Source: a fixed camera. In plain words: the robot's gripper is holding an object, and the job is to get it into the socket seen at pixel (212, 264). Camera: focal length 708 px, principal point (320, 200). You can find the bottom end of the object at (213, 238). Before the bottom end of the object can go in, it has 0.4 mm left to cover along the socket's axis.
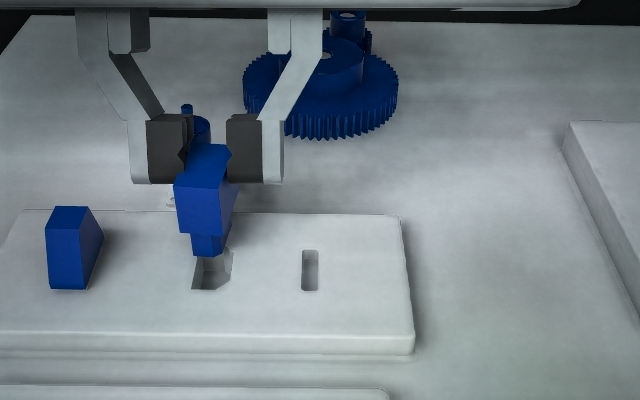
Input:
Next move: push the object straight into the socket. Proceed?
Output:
Not yet. Move the object 1.1 mm to the left and 10.9 mm nearer to the camera. Then push it straight in.
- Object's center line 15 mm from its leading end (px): (209, 197)
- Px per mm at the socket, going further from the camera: 2.4
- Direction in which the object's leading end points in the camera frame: [0.00, 0.79, 0.61]
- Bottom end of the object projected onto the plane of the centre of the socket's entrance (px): (213, 239)
